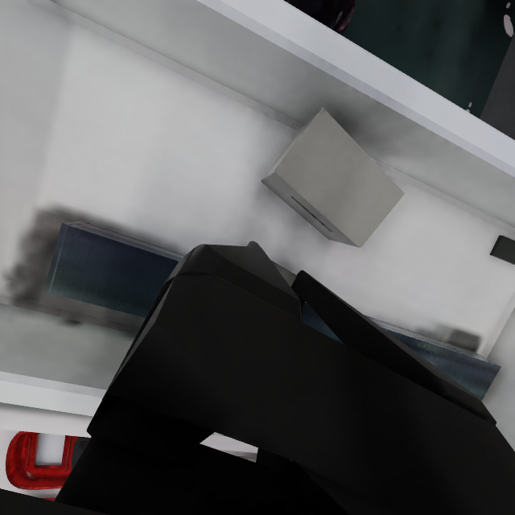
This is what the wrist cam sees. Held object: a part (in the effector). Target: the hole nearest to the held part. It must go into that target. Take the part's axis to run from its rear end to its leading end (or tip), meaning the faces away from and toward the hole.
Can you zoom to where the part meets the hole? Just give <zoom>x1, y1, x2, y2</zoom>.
<zoom>220, 150, 380, 310</zoom>
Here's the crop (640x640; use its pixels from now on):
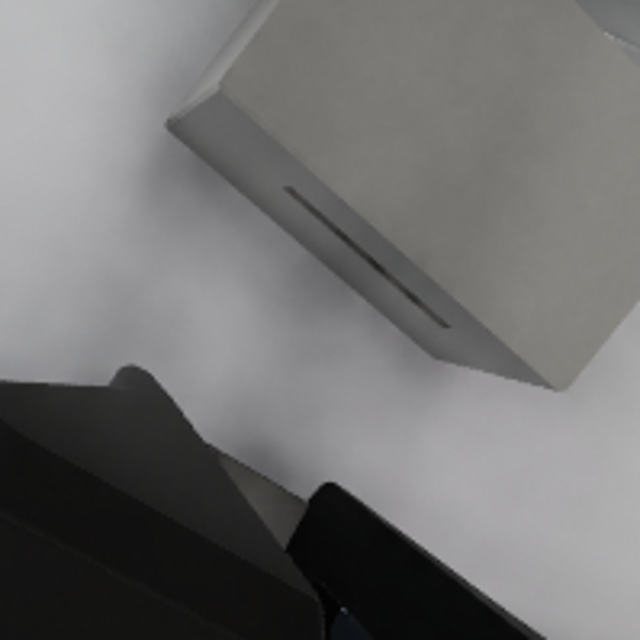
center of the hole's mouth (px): (369, 259)
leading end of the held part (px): (217, 449)
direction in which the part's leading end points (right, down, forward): [0.50, -0.86, 0.07]
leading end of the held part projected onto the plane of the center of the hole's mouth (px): (370, 255)
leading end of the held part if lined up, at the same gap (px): (219, 450)
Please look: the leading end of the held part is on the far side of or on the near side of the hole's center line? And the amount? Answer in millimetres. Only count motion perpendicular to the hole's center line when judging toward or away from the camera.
near side, 2.5 mm
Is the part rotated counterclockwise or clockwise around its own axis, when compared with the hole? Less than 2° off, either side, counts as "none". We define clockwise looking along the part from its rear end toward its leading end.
counterclockwise
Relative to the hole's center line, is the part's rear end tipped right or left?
right
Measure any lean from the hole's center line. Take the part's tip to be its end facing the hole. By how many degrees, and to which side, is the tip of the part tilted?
8° to the left
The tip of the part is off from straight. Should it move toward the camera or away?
toward
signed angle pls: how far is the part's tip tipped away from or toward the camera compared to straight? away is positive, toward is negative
+7°
